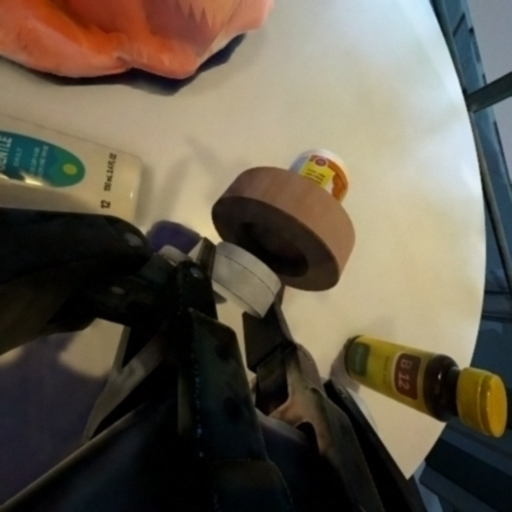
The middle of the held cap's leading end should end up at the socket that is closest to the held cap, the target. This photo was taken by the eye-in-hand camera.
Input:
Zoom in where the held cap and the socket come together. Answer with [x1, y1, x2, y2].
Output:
[190, 170, 350, 330]
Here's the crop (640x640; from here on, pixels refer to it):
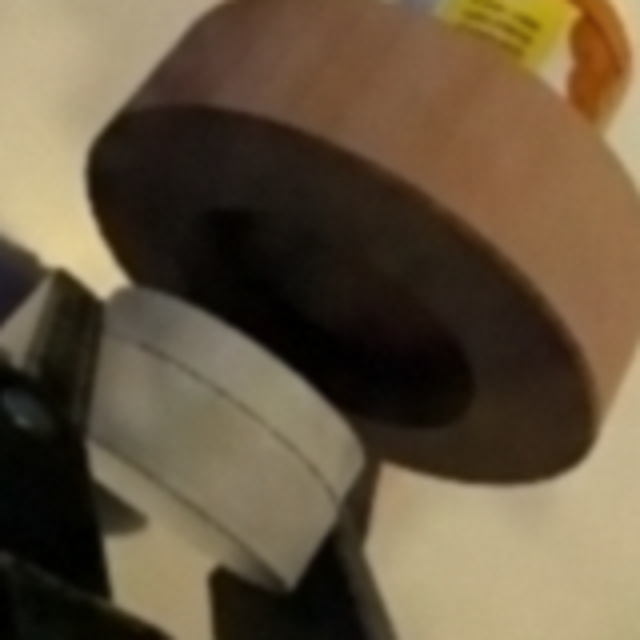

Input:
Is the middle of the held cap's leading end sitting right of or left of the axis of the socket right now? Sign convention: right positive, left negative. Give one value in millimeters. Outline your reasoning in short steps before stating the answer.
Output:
Leading end at [233, 384], socket at [316, 328]
Gap along the axis ≈ 11.5 mm
Pushed straight in, it lands at [279, 314]
Its miss has a component of 39.0 px left
Scale that way ≈ 7.74 px/mm
Offset = 39.0 / 7.74 = 5.0 mm
Answer: -5.0

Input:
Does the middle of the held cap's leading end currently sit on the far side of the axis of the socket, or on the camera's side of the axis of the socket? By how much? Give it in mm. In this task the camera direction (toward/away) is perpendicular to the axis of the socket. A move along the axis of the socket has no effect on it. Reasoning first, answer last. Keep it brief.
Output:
Leading end at [233, 384], socket at [316, 328]
Gap along the axis ≈ 11.5 mm
Pushed straight in, it lands at [279, 314]
Its miss has a component of 8.7 px away from the camera
Scale that way ≈ 3.22 px/mm
Offset = 8.7 / 3.22 = 2.7 mm
Answer: 2.7 mm to the far side

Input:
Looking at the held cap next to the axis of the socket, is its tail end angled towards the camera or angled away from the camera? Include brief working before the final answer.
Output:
If it were straight, the held cap would be seen about 71° from end-on
It's seen about 75° from end-on
Its tail end leans 75 - 71 = 4° away from the camera, so its leading end points towards the camera
Answer: away

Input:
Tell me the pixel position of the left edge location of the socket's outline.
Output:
[175, 237]

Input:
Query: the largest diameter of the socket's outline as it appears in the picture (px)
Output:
342

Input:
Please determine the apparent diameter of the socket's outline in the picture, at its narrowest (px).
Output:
146

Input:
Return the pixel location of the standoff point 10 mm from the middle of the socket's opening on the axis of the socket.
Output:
[277, 390]

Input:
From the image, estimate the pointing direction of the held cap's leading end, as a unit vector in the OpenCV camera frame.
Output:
[0.54, -0.78, 0.31]

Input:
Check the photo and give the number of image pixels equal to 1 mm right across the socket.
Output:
7.8

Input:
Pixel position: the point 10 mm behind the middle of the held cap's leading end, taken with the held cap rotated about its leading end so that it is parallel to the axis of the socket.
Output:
[190, 449]
